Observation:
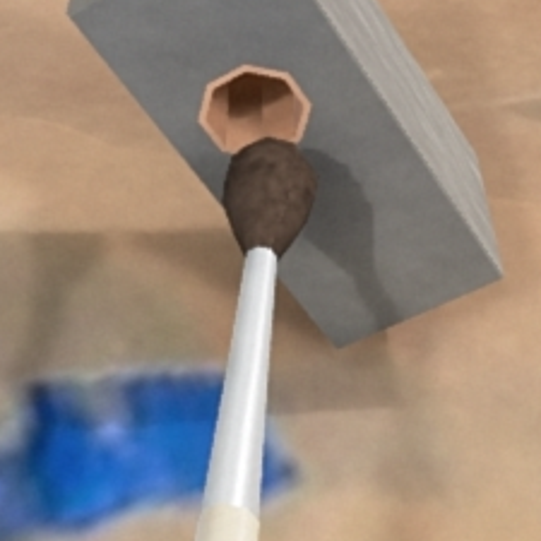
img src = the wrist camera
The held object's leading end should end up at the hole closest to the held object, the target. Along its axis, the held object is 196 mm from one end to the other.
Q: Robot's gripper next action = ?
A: Swing the held object's back end 5° right and 3° to the near side, pivoting on its leading end. Move the held object 2.6 mm left and 1.8 mm to the near side. Then slide it straight in.
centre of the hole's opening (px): (254,113)
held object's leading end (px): (273,156)
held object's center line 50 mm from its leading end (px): (236,457)
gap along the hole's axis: 7.6 mm
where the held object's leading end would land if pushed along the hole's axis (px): (273,124)
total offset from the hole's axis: 3.2 mm
